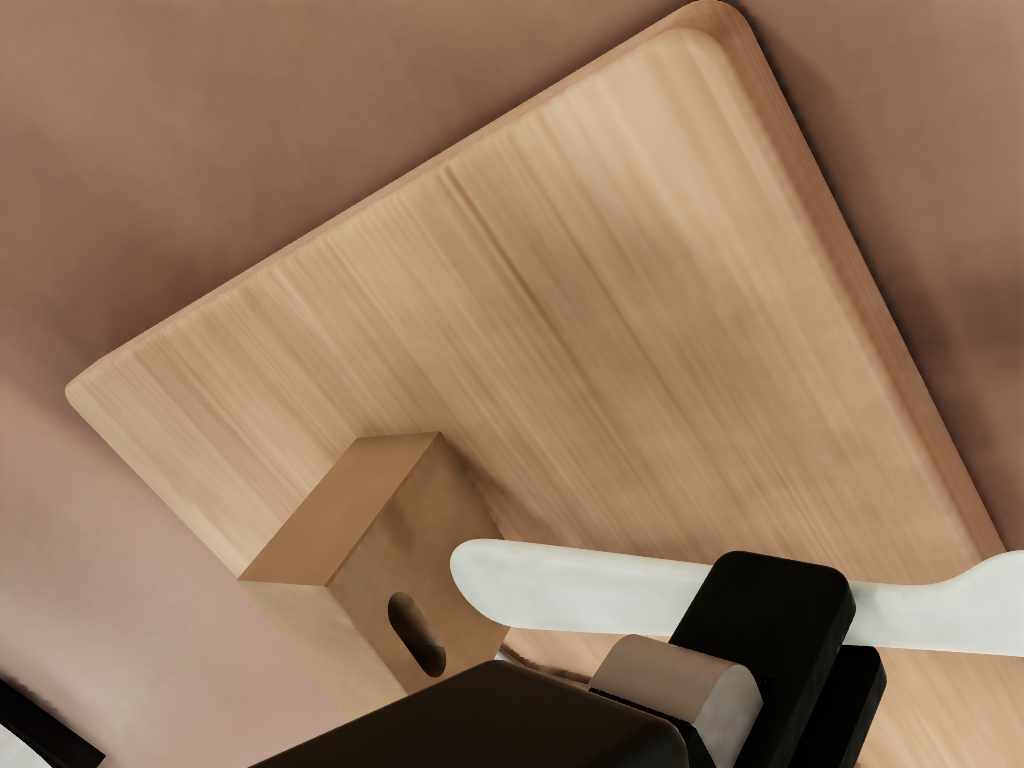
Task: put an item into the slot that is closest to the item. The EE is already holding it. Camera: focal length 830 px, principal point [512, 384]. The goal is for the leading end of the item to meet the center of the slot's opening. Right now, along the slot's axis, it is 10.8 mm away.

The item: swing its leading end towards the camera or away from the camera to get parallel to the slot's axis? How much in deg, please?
1° towards
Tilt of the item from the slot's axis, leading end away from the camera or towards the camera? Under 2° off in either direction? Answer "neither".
neither
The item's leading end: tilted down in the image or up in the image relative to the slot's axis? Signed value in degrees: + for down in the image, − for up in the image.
-1
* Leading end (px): [459, 580]
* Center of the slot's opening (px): [418, 635]
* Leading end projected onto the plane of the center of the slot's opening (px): [422, 578]
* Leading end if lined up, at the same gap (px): [455, 639]
